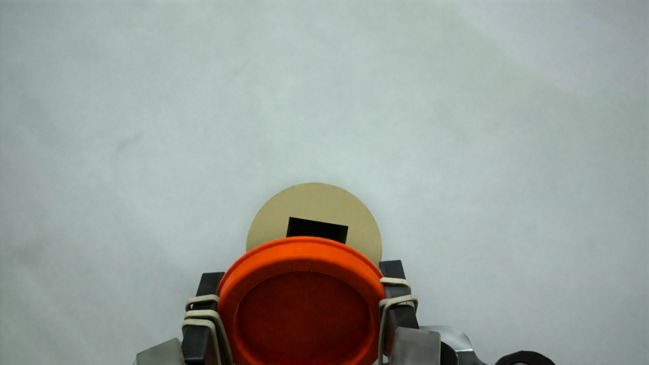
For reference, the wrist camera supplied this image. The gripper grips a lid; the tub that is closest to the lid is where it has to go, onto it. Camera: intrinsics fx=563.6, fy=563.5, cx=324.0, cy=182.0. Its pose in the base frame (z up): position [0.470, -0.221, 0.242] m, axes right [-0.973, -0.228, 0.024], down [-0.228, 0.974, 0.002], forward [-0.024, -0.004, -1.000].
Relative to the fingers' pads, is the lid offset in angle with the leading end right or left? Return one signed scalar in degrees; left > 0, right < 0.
-1
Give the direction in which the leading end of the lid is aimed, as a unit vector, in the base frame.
[0.09, -0.44, -0.89]
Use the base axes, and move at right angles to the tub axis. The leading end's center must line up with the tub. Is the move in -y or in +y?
-y
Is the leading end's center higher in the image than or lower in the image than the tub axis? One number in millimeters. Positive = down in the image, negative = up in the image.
14.4
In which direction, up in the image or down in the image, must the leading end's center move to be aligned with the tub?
up
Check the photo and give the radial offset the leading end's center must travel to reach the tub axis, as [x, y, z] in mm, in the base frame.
[0.2, -14.7, 0.0]
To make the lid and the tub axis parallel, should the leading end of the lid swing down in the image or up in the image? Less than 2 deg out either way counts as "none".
down
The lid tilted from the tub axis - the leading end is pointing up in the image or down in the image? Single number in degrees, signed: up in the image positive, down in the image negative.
27
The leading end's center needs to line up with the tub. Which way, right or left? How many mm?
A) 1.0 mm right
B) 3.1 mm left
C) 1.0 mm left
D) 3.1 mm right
D
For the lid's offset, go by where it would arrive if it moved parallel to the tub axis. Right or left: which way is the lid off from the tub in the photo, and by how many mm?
Left, 3.1 mm
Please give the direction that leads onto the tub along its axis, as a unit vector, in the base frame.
[0.00, 0.00, -1.00]
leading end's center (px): (304, 311)
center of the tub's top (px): (314, 250)
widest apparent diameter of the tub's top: 138 px
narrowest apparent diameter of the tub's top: 134 px
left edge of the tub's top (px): (245, 250)
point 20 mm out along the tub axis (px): (314, 258)
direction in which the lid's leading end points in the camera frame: [-0.01, -0.45, 0.89]
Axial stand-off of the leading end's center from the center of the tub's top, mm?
Can't tell exactly from nearly end-on: about 16 to 36 mm. A look from the side would help.
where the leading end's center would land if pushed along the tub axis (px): (305, 293)
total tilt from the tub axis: 27 deg
